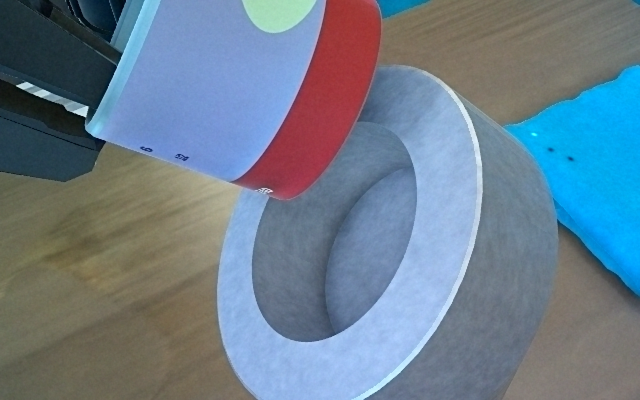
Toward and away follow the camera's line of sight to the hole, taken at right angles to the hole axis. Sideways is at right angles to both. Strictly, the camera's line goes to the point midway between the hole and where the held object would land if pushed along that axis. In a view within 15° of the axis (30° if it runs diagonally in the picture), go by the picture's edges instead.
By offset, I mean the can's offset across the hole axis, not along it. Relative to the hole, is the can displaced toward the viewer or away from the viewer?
Away from the viewer
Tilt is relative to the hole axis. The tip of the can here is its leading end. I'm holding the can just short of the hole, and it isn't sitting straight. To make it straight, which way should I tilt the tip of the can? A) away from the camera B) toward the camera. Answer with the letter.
A
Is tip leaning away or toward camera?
toward
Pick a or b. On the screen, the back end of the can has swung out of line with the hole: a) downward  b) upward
a
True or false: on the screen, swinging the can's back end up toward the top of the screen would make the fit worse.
False
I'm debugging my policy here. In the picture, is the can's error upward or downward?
Upward
